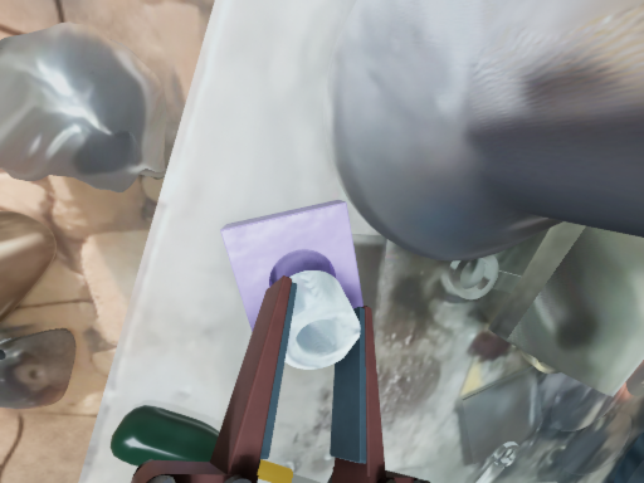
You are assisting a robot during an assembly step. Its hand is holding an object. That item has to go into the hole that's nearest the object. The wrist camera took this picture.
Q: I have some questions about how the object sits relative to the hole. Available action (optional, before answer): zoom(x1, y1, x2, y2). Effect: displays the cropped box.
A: zoom(220, 220, 370, 370)
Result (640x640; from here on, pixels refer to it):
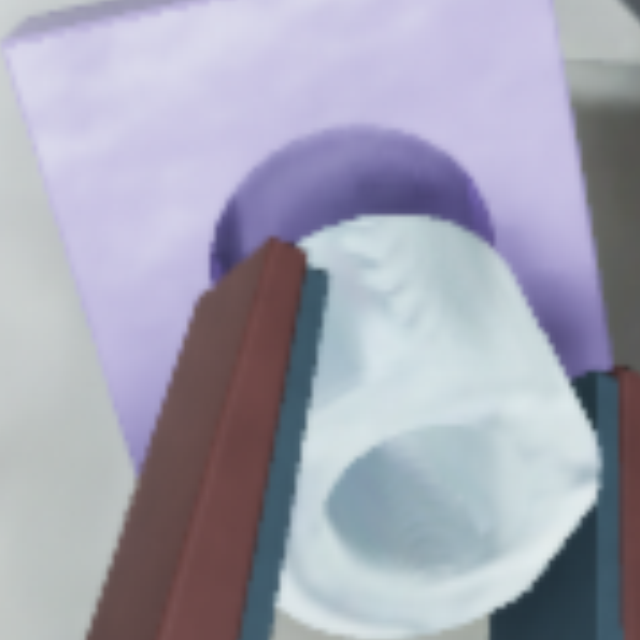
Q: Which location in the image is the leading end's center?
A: (379, 344)
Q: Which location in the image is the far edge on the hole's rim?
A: (390, 386)
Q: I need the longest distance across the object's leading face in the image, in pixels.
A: 302 px
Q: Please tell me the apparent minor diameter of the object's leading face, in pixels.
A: 236 px
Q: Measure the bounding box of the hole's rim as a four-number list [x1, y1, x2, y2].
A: [210, 125, 495, 392]
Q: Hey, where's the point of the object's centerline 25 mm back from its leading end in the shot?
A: (422, 491)
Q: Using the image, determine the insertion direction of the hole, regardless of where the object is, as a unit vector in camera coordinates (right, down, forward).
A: [-0.18, -0.24, 0.95]
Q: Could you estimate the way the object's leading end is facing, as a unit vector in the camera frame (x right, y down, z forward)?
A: [-0.23, -0.41, 0.88]
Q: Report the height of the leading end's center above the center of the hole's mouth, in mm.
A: 18 mm
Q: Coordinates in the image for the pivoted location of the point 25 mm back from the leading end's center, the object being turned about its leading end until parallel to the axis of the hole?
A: (411, 455)
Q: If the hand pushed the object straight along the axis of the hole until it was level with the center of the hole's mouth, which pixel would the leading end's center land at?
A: (363, 286)
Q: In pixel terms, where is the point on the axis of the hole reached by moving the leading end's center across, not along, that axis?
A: (371, 318)
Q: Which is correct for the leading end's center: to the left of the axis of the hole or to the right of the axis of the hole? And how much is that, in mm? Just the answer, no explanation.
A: 0 mm
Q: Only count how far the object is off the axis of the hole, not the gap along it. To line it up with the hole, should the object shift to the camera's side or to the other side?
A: the camera's side
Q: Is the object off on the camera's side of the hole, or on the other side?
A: the other side
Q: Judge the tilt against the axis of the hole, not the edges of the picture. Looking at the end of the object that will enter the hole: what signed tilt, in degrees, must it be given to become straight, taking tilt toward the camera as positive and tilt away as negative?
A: -11°
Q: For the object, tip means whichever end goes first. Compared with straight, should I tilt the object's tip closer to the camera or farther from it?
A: Farther from the camera.
